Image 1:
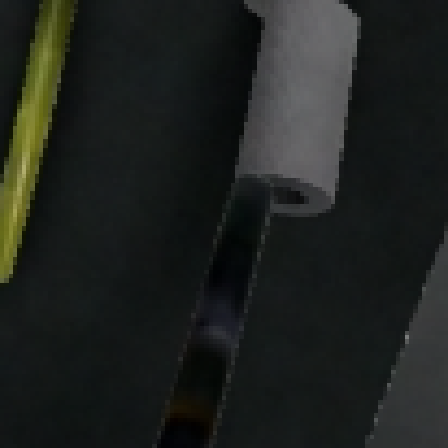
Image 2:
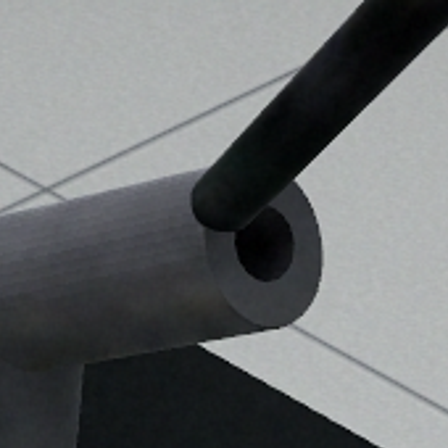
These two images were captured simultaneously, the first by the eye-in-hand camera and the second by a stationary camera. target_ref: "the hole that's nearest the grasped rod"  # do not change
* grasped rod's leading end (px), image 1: (255, 185)
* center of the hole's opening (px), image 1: (283, 196)
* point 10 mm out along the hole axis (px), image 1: (274, 248)
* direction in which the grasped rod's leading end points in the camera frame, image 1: [0.17, -0.56, 0.81]
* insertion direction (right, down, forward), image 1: [0.15, -0.84, 0.51]
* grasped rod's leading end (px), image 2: (216, 209)
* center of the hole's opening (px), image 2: (264, 243)
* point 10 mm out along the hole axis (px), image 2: (333, 229)
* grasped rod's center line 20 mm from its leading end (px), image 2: (302, 120)
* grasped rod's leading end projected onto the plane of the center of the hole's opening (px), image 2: (203, 212)
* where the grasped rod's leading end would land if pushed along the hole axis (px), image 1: (257, 174)
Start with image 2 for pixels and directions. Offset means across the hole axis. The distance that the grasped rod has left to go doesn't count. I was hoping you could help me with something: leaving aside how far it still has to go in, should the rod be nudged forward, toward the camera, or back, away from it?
back
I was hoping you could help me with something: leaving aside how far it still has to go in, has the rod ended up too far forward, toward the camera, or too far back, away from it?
forward
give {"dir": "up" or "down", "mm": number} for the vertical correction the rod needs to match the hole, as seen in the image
{"dir": "down", "mm": 4.5}
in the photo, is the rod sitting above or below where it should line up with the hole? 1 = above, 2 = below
1
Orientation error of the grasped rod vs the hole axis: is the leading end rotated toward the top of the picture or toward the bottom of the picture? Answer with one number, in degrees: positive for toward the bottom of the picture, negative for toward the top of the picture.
19
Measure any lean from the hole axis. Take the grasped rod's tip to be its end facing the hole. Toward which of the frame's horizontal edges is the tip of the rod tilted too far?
Toward the bottom edge
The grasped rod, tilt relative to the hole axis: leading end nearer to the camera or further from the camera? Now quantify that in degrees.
14 degrees further
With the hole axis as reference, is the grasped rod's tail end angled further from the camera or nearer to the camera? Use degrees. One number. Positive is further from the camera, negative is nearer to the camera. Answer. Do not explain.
-14
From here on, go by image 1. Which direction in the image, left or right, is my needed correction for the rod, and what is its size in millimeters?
Right, 5.2 mm
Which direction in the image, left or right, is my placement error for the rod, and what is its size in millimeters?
Left, 5.2 mm
